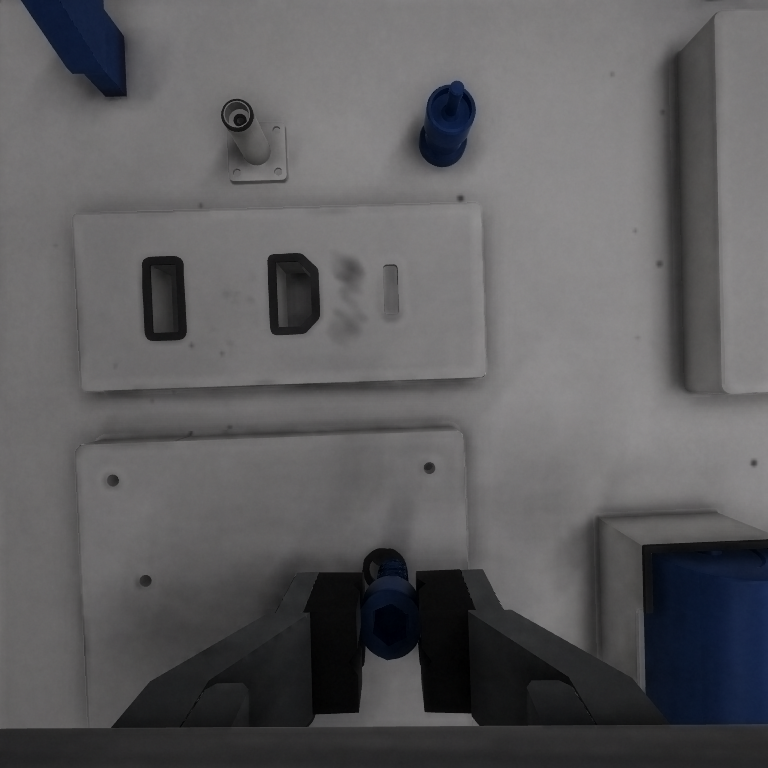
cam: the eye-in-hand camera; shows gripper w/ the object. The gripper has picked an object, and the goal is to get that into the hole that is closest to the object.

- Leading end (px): (392, 573)
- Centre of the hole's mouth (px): (384, 569)
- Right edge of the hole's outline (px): (400, 568)
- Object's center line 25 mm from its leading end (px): (390, 615)
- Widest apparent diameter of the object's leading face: 32 px
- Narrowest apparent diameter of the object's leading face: 30 px
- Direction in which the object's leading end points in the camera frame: [0.04, 0.17, 0.98]
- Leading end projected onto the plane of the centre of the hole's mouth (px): (392, 563)
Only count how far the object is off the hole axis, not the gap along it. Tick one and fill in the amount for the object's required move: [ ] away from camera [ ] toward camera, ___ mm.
Away from camera, 1.6 mm
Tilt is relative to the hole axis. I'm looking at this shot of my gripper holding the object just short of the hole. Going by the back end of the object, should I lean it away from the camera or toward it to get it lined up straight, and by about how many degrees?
Away from the camera, 11.1°
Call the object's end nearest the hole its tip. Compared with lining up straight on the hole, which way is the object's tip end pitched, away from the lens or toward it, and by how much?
Away from the lens, 11.1°
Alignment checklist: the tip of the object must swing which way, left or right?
left
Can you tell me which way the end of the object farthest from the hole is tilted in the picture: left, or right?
Left
